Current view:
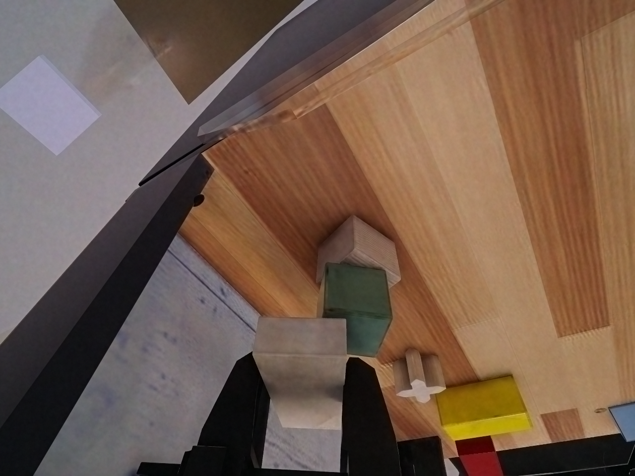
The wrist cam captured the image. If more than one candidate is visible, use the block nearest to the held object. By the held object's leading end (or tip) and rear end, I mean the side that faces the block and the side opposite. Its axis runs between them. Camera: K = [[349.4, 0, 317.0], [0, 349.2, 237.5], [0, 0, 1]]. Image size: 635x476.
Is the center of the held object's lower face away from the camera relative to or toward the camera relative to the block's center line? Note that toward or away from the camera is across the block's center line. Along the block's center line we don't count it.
away
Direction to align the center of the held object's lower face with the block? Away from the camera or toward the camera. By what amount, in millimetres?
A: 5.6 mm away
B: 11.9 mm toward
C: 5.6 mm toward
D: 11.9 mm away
B
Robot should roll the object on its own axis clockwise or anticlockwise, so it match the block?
clockwise
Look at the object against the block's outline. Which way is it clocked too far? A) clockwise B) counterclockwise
B
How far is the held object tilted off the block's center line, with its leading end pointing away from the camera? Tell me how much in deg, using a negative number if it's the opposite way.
-10
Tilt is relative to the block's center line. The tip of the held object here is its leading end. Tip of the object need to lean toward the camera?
No
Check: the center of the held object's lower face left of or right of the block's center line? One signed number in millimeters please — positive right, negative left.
-18.1
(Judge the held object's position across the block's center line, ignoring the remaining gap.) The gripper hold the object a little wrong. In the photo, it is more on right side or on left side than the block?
Left side
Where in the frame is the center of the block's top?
(351, 336)
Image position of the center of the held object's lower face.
(308, 367)
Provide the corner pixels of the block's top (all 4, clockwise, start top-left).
(322, 309), (395, 318), (377, 359), (313, 351)
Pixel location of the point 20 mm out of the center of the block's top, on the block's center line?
(353, 379)
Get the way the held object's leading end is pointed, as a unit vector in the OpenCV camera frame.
[0.05, -0.75, 0.66]
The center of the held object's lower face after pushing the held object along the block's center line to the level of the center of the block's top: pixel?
(310, 350)
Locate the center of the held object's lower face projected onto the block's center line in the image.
(352, 353)
